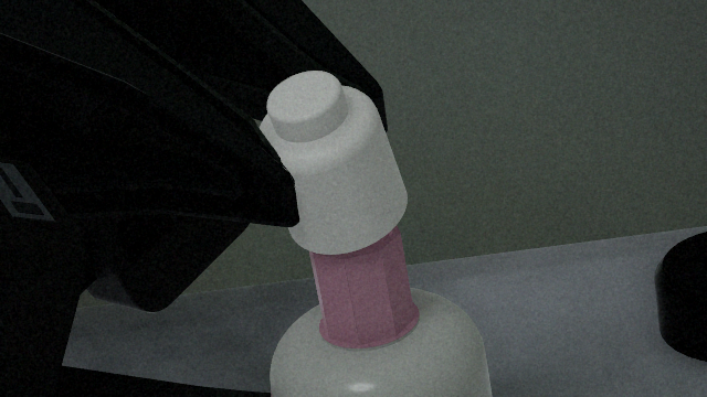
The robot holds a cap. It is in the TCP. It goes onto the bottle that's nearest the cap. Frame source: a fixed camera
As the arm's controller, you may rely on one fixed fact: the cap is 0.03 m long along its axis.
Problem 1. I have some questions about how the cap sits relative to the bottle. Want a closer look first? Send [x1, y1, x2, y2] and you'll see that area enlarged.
[240, 0, 540, 300]
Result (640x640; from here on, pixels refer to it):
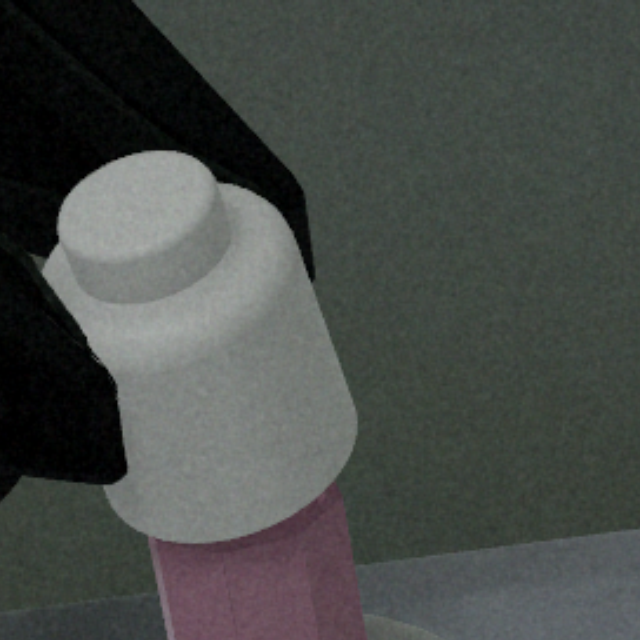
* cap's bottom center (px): (230, 449)
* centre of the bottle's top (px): (241, 500)
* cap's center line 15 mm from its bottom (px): (182, 325)
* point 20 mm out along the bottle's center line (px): (204, 302)
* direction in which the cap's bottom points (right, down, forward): [0.27, 0.72, 0.64]
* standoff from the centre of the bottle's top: 5 mm
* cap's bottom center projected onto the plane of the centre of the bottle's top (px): (239, 500)
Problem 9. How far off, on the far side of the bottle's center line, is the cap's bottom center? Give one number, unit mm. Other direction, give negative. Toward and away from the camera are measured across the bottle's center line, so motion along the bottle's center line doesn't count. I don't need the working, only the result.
0
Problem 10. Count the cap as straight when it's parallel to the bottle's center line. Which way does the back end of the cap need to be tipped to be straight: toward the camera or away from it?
The back end needs to be tipped away from the camera.
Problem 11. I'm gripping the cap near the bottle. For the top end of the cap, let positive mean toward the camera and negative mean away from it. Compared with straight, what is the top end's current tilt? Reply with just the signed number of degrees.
14
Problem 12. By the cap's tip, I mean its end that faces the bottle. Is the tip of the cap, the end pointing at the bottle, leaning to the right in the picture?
Yes
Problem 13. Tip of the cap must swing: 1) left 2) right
1
